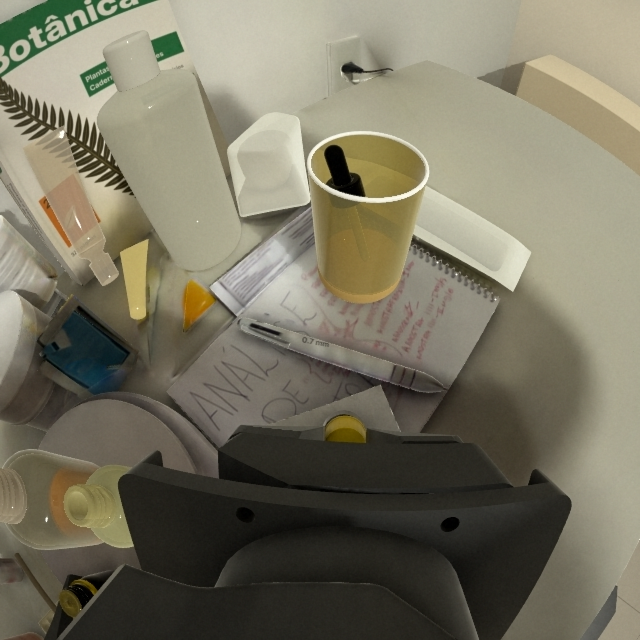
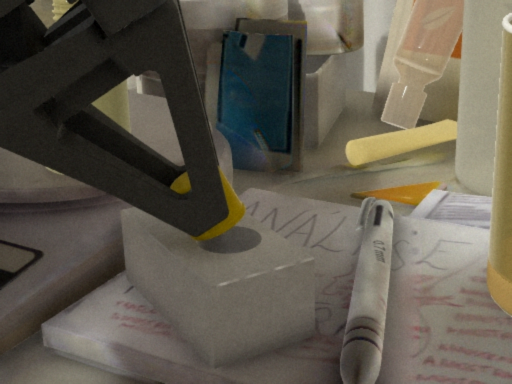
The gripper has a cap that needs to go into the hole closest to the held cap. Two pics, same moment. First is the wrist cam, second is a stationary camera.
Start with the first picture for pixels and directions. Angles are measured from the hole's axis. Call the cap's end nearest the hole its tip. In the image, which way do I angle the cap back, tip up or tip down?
Tip down
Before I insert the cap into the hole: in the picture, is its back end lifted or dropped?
Dropped
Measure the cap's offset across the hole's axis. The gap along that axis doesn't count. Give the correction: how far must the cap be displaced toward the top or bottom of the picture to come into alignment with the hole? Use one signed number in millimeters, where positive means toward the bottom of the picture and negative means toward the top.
-3.6 mm
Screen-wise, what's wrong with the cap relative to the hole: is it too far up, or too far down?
It's too far down on the screen.
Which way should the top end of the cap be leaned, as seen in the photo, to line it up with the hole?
Right
